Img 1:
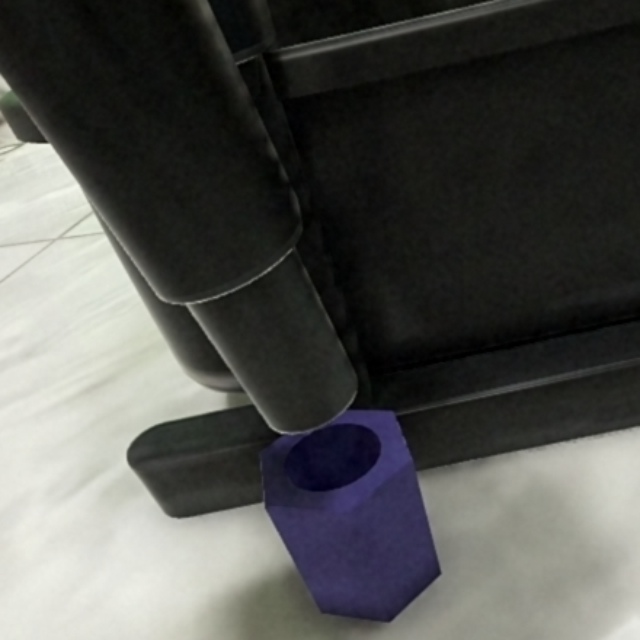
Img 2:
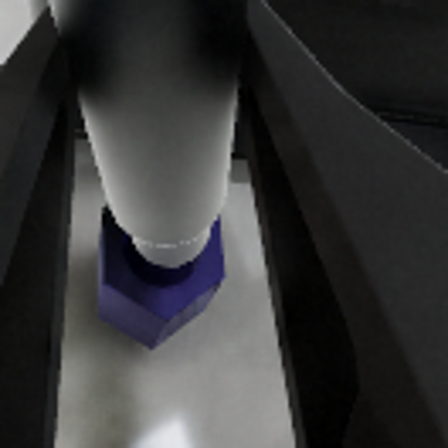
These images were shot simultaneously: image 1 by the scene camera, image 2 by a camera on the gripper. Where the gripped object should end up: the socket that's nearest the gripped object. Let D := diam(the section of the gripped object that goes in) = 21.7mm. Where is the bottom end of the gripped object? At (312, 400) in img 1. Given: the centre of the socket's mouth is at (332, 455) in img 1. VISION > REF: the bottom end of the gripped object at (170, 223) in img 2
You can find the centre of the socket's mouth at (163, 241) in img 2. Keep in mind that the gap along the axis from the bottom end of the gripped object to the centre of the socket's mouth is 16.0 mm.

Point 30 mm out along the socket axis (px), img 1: (289, 344)
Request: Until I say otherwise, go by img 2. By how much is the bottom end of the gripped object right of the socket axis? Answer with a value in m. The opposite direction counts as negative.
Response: 0.000
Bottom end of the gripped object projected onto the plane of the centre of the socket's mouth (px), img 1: (333, 455)
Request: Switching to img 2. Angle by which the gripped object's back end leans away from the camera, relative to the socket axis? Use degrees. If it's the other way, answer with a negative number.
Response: -4
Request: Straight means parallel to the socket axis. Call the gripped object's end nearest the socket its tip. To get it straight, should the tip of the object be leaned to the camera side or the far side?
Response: Lean it 4° to the camera side.
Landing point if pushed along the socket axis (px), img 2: (164, 241)
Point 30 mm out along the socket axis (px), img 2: (175, 206)
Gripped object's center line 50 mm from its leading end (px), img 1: (173, 160)
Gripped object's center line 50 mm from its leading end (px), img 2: (164, 155)
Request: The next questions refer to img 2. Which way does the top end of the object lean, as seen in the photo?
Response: Left
